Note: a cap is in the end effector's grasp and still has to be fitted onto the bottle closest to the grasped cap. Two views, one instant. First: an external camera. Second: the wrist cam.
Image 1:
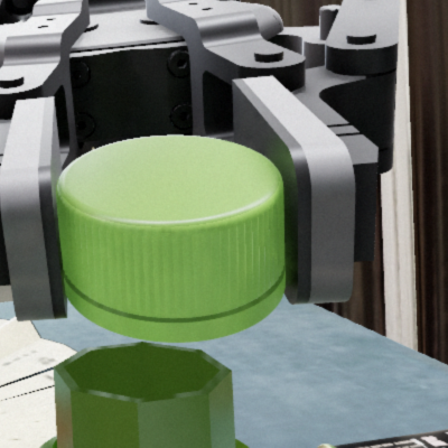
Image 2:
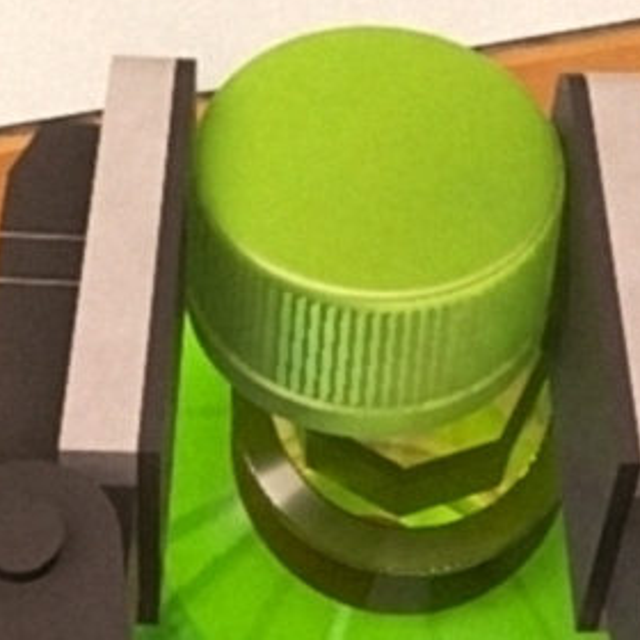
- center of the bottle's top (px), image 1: (139, 368)
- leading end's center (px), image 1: (170, 275)
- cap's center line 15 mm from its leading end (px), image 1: (165, 178)
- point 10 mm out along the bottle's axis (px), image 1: (136, 298)
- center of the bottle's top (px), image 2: (417, 340)
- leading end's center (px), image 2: (367, 281)
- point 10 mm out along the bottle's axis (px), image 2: (423, 303)
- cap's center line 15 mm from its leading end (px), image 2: (378, 157)
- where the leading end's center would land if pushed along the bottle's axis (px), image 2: (362, 330)
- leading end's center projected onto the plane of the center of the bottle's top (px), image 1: (175, 369)

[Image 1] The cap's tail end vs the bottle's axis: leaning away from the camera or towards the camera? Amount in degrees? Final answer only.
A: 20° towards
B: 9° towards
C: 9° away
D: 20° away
A
